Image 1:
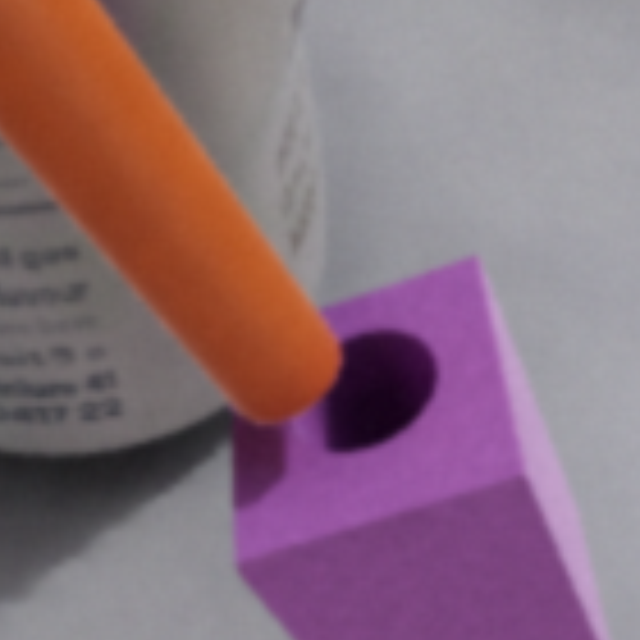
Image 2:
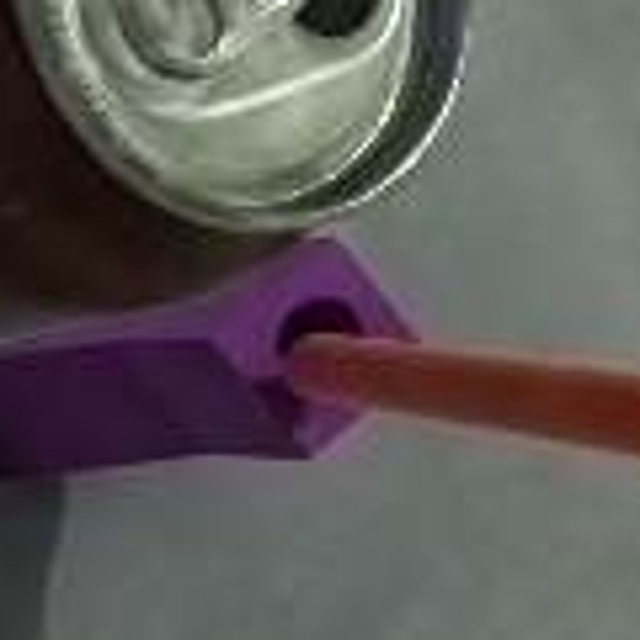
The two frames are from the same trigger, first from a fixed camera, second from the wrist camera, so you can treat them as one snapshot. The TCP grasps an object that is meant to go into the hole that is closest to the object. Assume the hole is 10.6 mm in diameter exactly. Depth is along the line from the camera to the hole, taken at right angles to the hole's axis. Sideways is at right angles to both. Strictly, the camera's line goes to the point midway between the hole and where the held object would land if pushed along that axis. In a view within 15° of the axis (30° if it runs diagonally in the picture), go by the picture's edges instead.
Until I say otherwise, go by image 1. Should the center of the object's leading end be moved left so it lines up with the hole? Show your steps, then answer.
Leading end at x=288, y=376, hole at x=362, y=389
Gap along the axis ≈ 4.0 mm
Pushed straight in, it lands at x=312, y=415
Its miss has a component of 56.0 px left
Scale that way ≈ 14.83 px/mm
Offset = 56.0 / 14.83 = 3.8 mm
Answer: No

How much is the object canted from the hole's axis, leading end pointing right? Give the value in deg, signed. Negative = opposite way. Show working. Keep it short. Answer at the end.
Leading end at x=288, y=376
10 mm back along its center line: x=204, y=269
If it were straight, that would be at x=219, y=265
The difference has a component of 15.2 px left
At about 17.07 px/mm, that's 15.2 / 17.07 = 0.9 mm
Its back end leans asin(0.9 / 10) = 5° that way, so its leading end points right
Answer: 5
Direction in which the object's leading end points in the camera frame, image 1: [0.41, 0.53, 0.75]
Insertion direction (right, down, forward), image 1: [0.31, 0.54, 0.78]
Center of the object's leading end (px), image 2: x=315, y=364
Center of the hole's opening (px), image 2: x=320, y=339
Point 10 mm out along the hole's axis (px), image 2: x=356, y=339
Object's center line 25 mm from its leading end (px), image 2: x=389, y=376
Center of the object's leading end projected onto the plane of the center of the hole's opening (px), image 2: x=301, y=365

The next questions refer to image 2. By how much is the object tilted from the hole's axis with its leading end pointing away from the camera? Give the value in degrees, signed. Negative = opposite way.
5

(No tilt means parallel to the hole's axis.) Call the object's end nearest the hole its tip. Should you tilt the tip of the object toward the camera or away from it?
toward
